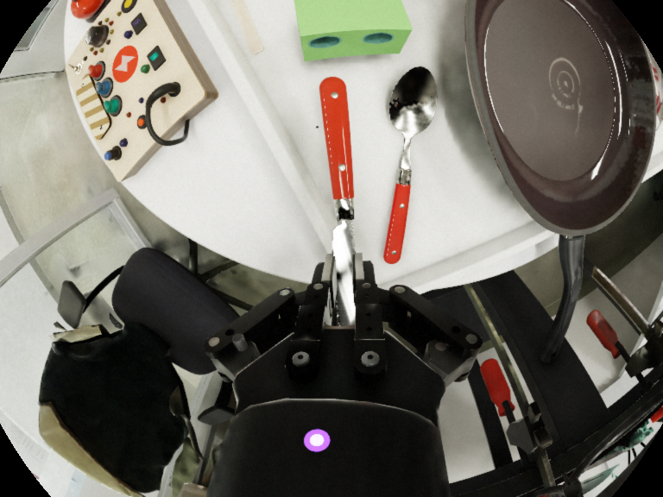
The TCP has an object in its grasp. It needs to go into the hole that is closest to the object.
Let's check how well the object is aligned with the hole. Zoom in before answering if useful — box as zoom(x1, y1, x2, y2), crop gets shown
zoom(250, 0, 430, 180)
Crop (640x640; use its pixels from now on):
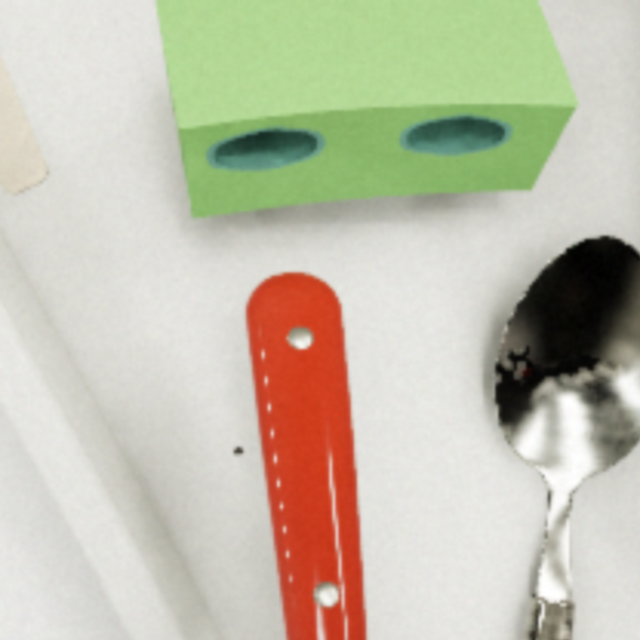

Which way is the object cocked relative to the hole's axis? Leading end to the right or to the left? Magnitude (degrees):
Right, 4°

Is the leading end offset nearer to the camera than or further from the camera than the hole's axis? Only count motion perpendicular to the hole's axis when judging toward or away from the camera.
Further

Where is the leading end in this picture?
(289, 274)

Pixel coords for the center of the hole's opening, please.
(265, 149)

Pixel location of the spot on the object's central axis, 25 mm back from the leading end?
(301, 386)

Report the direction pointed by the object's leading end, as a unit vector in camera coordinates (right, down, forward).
[-0.09, -0.97, -0.21]

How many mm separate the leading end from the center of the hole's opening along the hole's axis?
24 mm

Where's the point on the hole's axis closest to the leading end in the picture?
(286, 245)

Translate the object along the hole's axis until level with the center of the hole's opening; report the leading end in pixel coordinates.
(269, 181)

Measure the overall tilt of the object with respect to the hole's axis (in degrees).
5°
